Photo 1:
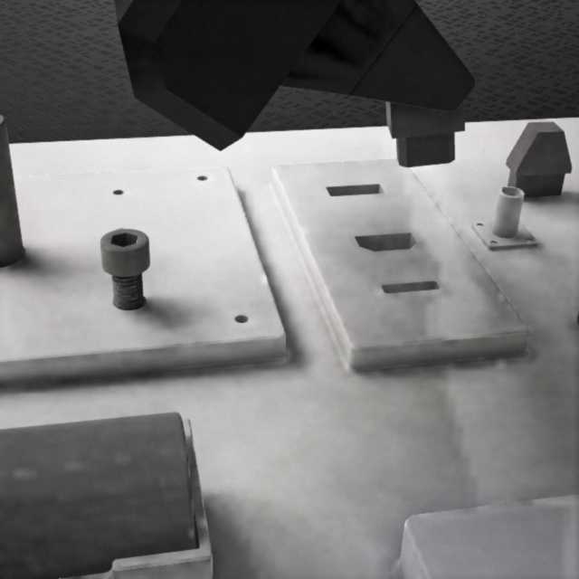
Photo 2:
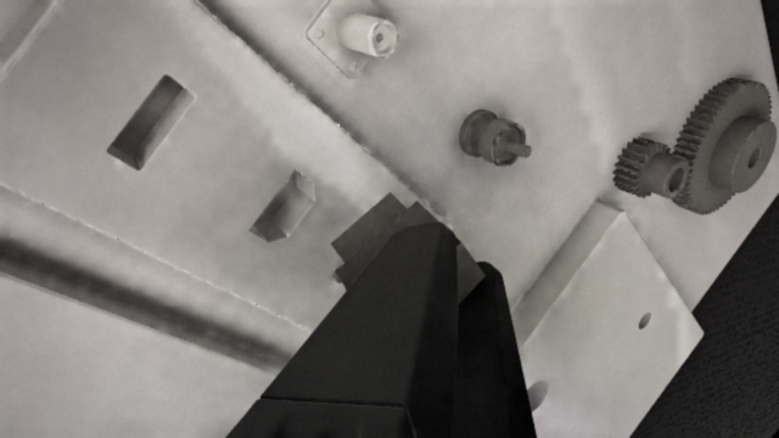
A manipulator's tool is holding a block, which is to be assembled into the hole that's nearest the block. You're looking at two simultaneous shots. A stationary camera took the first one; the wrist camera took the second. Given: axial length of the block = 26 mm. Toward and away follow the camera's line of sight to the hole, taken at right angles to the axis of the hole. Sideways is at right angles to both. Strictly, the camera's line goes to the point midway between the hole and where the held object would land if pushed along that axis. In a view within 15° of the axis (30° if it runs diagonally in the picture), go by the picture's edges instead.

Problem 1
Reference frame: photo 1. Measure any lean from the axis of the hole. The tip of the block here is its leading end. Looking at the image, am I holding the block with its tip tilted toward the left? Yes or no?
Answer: No
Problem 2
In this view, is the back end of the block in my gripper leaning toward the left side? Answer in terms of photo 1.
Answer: Yes
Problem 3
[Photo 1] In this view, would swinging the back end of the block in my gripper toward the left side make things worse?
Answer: Yes
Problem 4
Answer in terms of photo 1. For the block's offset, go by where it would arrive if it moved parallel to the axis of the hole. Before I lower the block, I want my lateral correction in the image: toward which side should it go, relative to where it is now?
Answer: The left.
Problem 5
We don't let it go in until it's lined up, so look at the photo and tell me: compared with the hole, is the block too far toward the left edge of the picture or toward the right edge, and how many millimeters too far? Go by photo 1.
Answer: Toward the right edge, 9.0 mm
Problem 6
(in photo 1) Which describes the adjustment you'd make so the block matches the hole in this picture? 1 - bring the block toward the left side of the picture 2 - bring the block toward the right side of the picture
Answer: 1
